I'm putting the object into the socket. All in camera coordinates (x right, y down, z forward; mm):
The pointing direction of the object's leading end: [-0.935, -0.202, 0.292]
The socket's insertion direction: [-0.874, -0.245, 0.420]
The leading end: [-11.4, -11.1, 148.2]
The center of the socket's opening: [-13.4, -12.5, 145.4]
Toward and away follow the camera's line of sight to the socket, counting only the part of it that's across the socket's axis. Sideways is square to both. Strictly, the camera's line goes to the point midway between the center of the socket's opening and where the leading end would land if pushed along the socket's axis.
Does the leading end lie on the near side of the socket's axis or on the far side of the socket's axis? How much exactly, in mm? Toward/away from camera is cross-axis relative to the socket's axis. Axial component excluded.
4 mm to the far side
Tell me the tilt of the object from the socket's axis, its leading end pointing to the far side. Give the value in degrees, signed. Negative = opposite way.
-8
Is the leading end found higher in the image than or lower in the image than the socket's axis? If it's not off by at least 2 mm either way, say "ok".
ok
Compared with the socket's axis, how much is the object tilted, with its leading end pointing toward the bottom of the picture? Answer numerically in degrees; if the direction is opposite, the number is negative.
3
